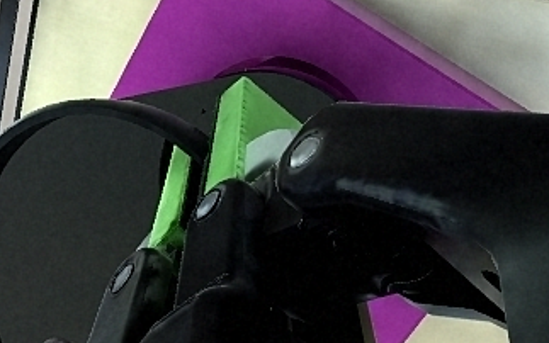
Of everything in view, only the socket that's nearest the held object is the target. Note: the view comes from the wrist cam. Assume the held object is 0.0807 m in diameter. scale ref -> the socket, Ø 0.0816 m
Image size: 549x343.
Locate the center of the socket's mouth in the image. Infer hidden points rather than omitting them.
[274, 165]
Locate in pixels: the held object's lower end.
[272, 183]
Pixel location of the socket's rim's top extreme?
[274, 56]
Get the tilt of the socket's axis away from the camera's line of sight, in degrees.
24
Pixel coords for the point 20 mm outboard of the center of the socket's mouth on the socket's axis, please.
[253, 177]
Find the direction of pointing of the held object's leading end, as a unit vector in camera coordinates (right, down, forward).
[0.38, -0.08, 0.92]
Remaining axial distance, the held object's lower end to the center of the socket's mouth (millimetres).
17.7 mm
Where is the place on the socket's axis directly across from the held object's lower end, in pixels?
[256, 176]
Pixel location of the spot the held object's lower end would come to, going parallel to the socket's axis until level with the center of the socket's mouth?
[290, 172]
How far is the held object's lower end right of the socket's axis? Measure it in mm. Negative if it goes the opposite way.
6.2
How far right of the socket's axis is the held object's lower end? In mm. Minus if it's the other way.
6.2
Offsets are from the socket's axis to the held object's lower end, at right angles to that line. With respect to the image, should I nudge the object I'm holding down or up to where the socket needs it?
up
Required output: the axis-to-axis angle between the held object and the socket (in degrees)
0
